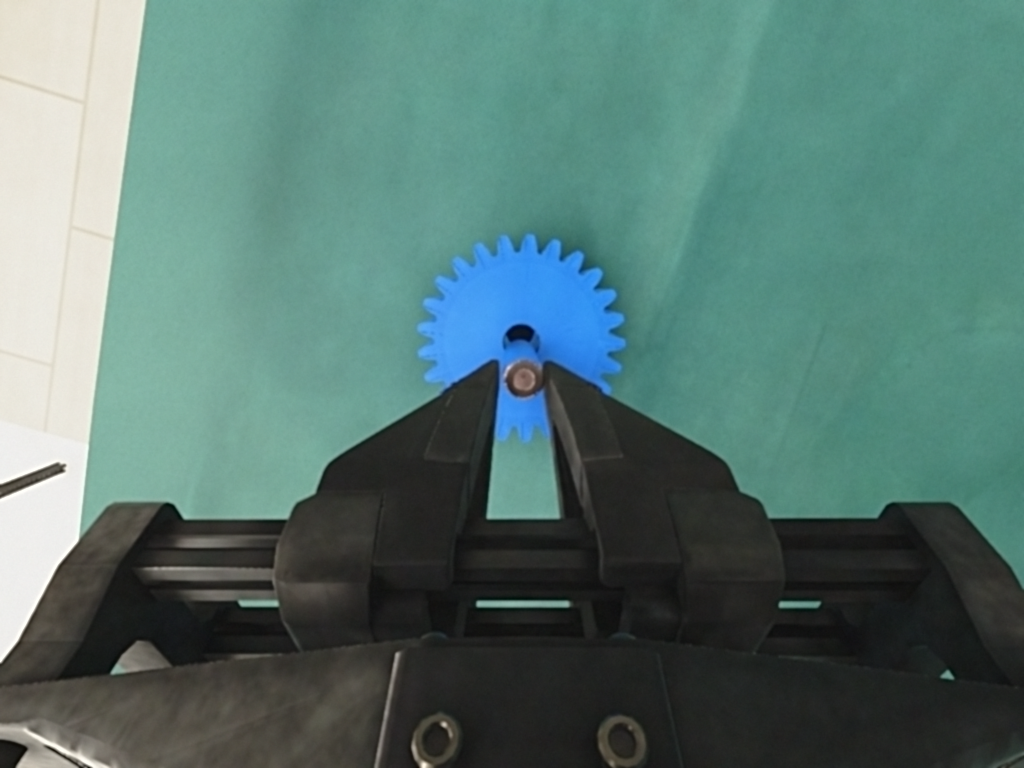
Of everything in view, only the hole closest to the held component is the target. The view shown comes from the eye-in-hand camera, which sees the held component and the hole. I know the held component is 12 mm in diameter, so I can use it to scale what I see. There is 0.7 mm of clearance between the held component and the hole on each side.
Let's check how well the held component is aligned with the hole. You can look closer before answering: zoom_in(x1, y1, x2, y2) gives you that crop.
zoom_in(470, 300, 590, 420)
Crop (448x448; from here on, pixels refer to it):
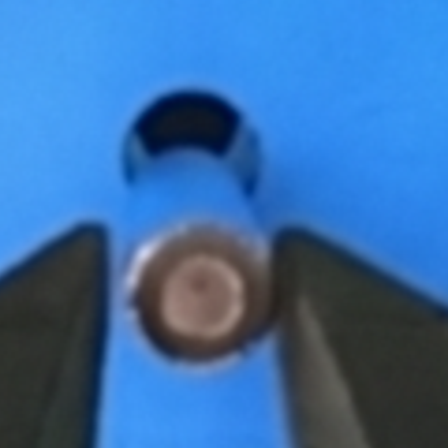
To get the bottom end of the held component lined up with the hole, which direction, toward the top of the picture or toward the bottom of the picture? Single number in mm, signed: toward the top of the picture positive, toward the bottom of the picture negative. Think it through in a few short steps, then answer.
Leading end at [185, 205], hole at [192, 157]
Gap along the axis ≈ 1.8 mm
Pushed straight in, it lands at [185, 203]
Its miss has a component of 45.3 px toward the bottom of the picture
Scale that way ≈ 9.53 px/mm
Offset = 45.3 / 9.53 = 4.8 mm
=> 4.8
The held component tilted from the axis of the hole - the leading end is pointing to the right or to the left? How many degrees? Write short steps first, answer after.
Leading end at [185, 205]
50 mm back along its center line: [201, 297]
If it were straight, that would be at [193, 292]
The difference has a component of 8.0 px to the right
At about 12.94 px/mm, that's 8.0 / 12.94 = 0.6 mm
Its rear end leans asin(0.6 / 50) = 1° that way, so its leading end points to the left
=> Left, 1°
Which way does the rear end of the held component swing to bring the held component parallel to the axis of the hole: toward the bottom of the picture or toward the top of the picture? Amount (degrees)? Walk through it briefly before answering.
Leading end at [185, 205]
50 mm back along its center line: [201, 297]
If it were straight, that would be at [193, 292]
The difference has a component of 4.7 px toward the bottom of the picture
At about 12.73 px/mm, that's 4.7 / 12.73 = 0.4 mm
Its rear end leans asin(0.4 / 50) = 0° that way
=> 0°
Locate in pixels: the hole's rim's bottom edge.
[191, 222]
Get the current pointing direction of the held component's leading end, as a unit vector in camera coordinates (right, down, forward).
[-0.01, -0.20, 0.98]
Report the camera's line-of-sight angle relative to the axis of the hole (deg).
6°
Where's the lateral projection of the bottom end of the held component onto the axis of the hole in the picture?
[192, 159]
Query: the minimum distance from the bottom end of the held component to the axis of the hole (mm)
4.8 mm
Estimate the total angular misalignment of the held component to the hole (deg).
1°
